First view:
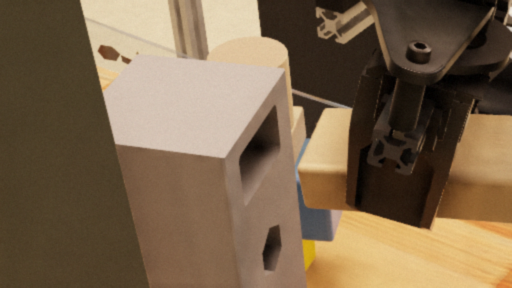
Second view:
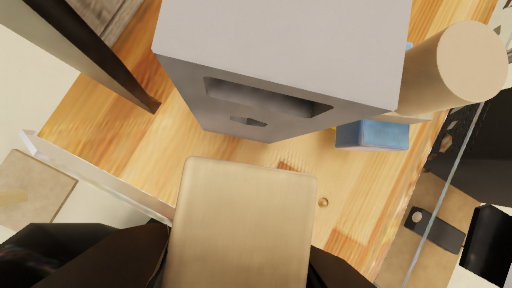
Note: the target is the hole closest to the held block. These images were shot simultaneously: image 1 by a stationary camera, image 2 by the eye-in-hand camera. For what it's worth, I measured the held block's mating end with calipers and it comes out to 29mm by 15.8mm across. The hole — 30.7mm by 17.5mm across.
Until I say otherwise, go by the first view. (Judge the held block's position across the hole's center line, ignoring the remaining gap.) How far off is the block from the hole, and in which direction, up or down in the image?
1.3 mm up
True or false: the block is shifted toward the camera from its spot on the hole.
True
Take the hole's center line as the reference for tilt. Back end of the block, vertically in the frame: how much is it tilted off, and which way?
3°, up
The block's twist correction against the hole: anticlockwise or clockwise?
The twist correction is clockwise.
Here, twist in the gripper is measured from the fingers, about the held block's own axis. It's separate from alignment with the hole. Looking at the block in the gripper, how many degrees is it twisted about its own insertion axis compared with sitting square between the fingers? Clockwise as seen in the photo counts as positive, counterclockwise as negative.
-6°
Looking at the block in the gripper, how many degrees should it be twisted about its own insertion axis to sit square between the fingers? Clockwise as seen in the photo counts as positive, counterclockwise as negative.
6°
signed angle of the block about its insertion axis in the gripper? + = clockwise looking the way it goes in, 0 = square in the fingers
-6°
